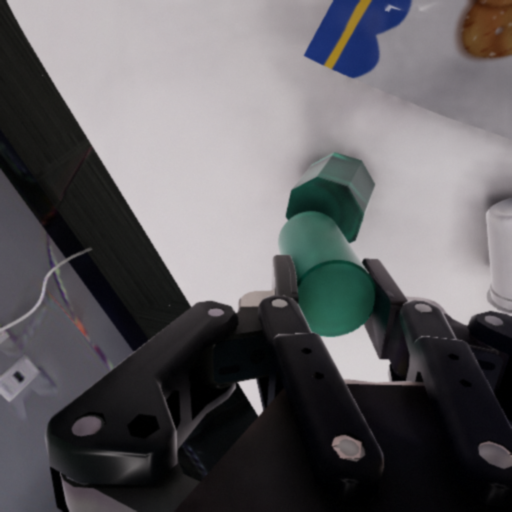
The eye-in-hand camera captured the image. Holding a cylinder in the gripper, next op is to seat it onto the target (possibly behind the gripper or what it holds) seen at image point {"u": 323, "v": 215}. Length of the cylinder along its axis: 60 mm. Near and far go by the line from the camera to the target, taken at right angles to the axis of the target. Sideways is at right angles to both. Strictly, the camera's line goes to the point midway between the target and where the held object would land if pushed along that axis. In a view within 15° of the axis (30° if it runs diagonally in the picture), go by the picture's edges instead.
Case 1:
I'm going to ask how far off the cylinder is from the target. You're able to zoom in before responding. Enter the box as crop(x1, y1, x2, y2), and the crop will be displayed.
crop(170, 130, 400, 360)
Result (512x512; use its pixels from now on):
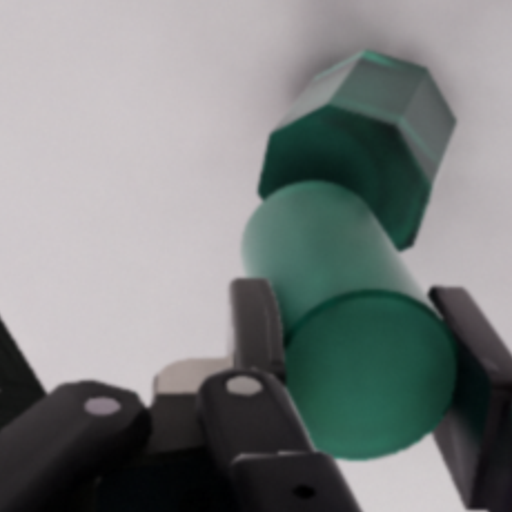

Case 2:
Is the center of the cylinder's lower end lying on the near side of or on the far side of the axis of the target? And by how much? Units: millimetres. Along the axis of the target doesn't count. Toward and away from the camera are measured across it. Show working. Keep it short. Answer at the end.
Leading end at [309, 247], target at [340, 190]
Gap along the axis ≈ 18.3 mm
Pushed straight on, it lands at [331, 210]
Its miss has a component of 22.0 px to the far side
Scale that way ≈ 3.89 px/mm
Offset = 22.0 / 3.89 = 5.7 mm
=> 5.7 mm to the far side

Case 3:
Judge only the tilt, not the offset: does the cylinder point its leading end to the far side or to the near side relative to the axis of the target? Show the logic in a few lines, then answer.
Leading end at [309, 247]
50 mm back along its center line: [352, 340]
If it were straight, that would be at [231, 383]
The difference has a component of 78.7 px to the near side
At about 4.62 px/mm, that's 78.7 / 4.62 = 17.0 mm
Its back end leans asin(17.0 / 50) = 20° that way, so its leading end points to the far side
=> far side

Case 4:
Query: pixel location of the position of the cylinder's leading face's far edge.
[282, 308]

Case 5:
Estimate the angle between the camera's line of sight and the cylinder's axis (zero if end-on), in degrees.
20

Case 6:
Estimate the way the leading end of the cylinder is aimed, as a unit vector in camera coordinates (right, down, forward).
[-0.03, -0.34, 0.94]

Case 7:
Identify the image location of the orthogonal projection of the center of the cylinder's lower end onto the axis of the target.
[319, 226]
